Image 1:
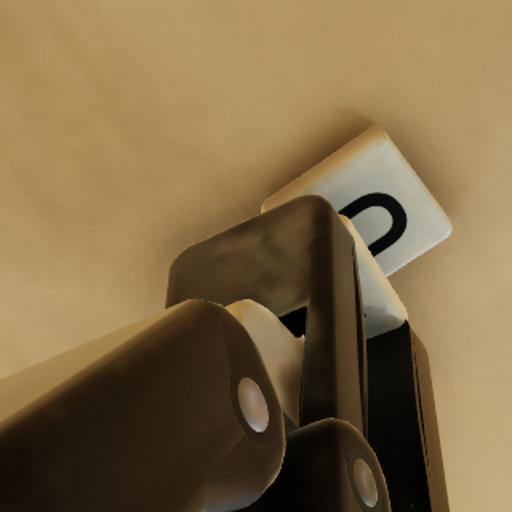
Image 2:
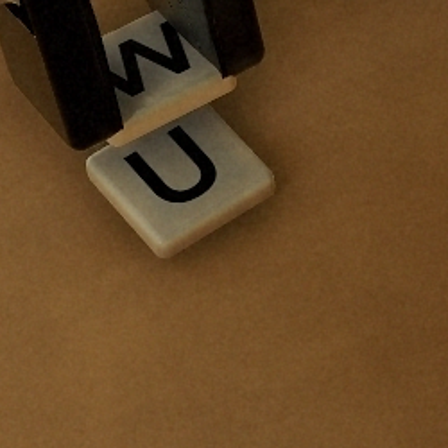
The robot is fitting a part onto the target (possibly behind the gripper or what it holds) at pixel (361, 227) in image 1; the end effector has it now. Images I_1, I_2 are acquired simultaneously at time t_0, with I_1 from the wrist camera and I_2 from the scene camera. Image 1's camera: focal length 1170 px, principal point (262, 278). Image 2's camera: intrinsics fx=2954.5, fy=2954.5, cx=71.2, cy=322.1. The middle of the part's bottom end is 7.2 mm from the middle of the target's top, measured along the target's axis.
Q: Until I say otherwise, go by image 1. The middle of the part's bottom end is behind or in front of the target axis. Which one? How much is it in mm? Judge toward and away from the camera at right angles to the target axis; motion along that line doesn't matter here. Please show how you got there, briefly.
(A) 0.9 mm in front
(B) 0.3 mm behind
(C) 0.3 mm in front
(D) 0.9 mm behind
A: Image 1: leading end at (310, 286), target at (361, 227)
Image 2: leading end at (147, 86), target at (178, 166)
Let g be the gap along the axis, d the offset away from image 1's camera, and s the offset to the right in image 1
s ≈ -8.6 mm
In image 1 it looks 4.4 mm out along the axis: 0.56 g + 0.82 d + 0.04 s = 4.4
In image 2 it looks 10.9 mm out along the axis: 0.62 g - 0.15 d - 0.77 s = 10.9
Solving: g = 7.1 mm, d = 0.9 mm
Answer: D

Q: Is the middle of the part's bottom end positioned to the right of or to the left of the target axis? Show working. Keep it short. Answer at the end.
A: Leading end at (310, 286), target at (361, 227)
Gap along the axis ≈ 7.2 mm
Pushed straight on, it lands at (300, 255)
Its miss has a component of 66.8 px to the left
Scale that way ≈ 7.78 px/mm
Offset = 66.8 / 7.78 = 8.6 mm
Answer: Left

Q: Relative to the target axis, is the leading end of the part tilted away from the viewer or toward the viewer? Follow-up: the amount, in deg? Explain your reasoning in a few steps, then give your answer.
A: Leading end at (310, 286)
10 mm back along its center line: (307, 343)
If it were straight, that would be at (325, 334)
The difference has a component of 3.7 px away from the viewer
At about 6.66 px/mm, that's 3.7 / 6.66 = 0.6 mm
Its back end leans asin(0.6 / 10) = 3° that way, so its leading end points toward the viewer
Answer: 3° toward

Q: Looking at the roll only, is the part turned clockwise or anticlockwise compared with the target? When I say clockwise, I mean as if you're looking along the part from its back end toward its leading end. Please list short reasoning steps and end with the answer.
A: Across its leading end, its midline runs from (244, 310) to (379, 261)
Matched to the target, that would run from (248, 315) to (375, 256)
So it's rolled about 6° clockwise
Answer: Clockwise

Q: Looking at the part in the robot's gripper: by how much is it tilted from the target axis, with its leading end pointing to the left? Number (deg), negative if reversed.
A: -14

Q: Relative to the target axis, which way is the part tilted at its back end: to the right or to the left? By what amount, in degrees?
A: 14° left
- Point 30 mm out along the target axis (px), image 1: (421, 372)
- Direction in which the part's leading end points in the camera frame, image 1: [0.06, -0.67, 0.74]
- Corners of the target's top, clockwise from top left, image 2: (80, 157), (197, 87), (278, 175), (159, 247)
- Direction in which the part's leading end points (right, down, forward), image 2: [0.24, 0.72, 0.65]
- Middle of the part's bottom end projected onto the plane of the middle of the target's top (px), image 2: (152, 120)

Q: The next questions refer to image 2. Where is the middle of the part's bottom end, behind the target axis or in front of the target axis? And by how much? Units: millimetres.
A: 8.3 mm behind

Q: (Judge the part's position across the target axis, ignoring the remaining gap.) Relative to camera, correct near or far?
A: Near
